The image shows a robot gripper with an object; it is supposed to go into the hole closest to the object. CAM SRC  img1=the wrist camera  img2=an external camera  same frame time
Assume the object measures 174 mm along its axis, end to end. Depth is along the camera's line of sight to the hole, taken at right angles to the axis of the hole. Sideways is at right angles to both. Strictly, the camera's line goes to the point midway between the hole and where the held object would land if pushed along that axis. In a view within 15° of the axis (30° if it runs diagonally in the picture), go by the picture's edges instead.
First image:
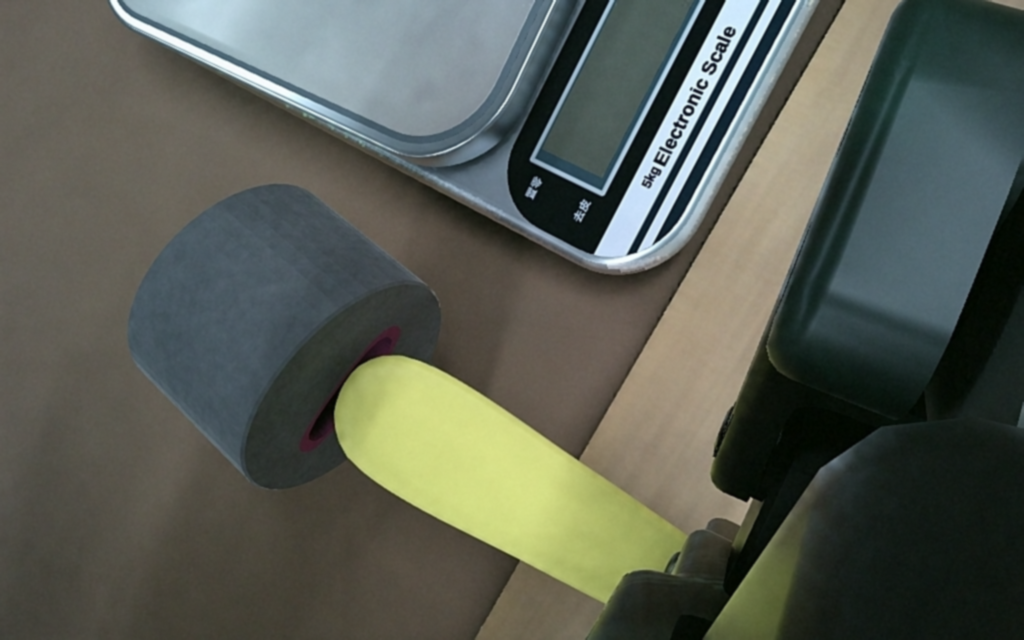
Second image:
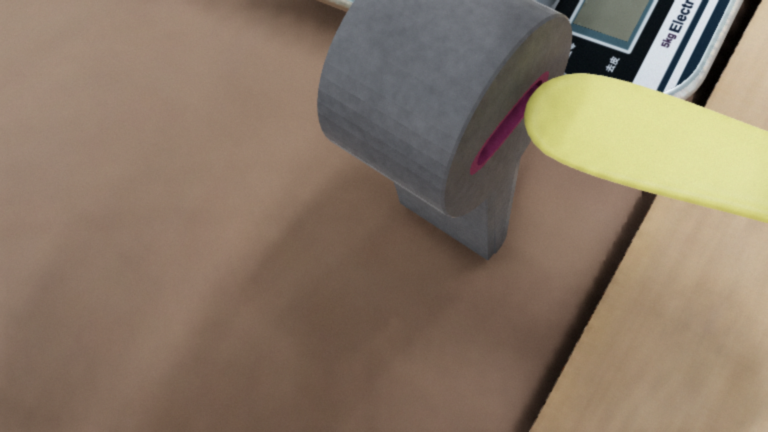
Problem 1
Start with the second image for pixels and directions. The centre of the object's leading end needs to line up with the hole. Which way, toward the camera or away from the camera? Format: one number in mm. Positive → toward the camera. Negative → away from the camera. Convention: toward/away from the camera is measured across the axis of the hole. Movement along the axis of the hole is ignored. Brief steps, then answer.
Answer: The second image: leading end at (528, 101), hole at (510, 122)
The first image: leading end at (344, 387), hole at (350, 389)
Let g be the gap along the axis, d the offset away from the second image's camera, and s the offset downward in the second image
s ≈ -5.9 mm
In the second image it looks 1.1 mm out along the axis: 0.96 g + 0.28 d + 0.01 s = 1.1
In the first image it looks 0.5 mm across the axis (down is positive): -0.7 d + 0.71 s = 0.5
Solving: g = 3.2 mm, d = -6.7 mm
Answer: -6.7

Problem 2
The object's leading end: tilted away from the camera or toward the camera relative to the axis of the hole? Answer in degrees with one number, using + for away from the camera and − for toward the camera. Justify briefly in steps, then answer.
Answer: If it were straight, the object would be seen about 74° from end-on
It's seen about 77° from end-on
Its back end leans 77 - 74 = 3° away from the camera, so its leading end points toward the camera
Answer: -3

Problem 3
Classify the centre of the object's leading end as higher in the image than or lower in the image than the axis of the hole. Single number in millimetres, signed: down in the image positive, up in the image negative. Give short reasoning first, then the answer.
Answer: Leading end at (528, 101), hole at (510, 122)
Gap along the axis ≈ 3.1 mm
Pushed straight in, it lands at (516, 94)
Its miss has a component of 27.1 px up in the image
Scale that way ≈ 4.62 px/mm
Offset = 27.1 / 4.62 = 5.9 mm
Answer: -5.9
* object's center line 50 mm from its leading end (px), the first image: (565, 522)
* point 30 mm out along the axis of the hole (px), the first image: (457, 486)
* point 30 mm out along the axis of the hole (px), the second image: (629, 189)
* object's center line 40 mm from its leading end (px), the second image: (720, 163)
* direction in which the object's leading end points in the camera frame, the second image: [-0.87, -0.36, 0.34]
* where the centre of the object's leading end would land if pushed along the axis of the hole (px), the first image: (333, 377)

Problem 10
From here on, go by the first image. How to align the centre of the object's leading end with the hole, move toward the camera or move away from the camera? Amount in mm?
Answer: away, 8.9 mm

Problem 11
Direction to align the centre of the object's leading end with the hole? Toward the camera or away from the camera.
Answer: away
